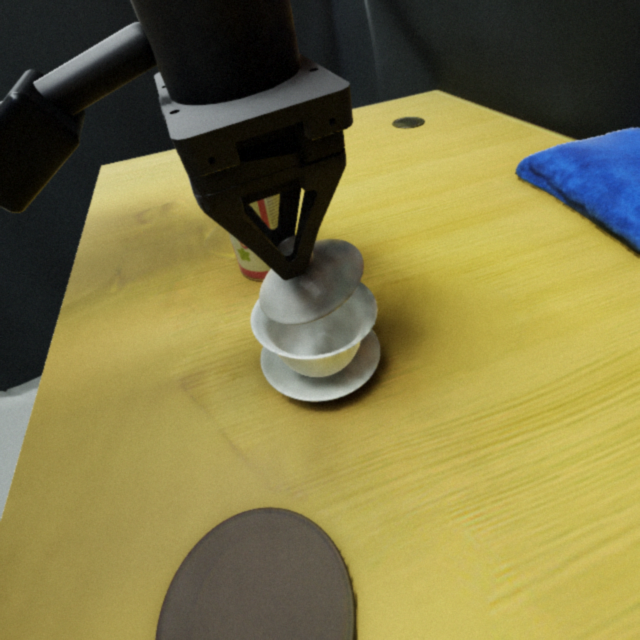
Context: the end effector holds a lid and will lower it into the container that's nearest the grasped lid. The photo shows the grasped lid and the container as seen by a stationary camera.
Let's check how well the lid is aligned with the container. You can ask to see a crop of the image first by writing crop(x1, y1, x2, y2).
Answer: crop(230, 200, 430, 400)
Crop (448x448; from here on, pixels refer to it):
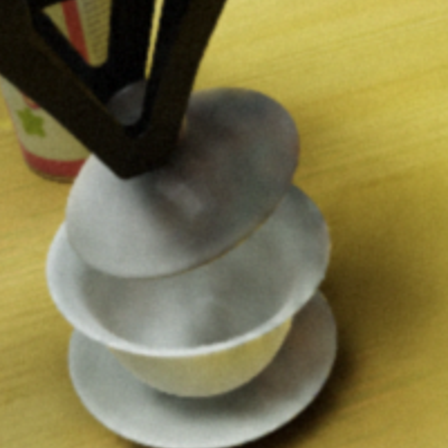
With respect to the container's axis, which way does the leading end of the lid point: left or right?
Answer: Right
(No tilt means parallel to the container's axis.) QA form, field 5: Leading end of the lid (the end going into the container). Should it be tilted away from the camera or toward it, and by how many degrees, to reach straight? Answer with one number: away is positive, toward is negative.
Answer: -4°
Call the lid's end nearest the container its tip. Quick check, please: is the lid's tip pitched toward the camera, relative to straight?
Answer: No
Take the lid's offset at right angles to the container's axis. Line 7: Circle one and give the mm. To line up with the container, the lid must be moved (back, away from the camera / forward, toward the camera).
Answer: Forward, toward the camera, 4.7 mm
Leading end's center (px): (179, 179)
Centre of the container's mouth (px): (186, 246)
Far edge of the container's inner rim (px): (174, 167)
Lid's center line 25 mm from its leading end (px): (142, 118)
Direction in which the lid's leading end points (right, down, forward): [0.38, 0.60, 0.70]
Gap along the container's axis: 22.3 mm
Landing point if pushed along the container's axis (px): (188, 236)
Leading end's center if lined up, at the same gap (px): (177, 190)
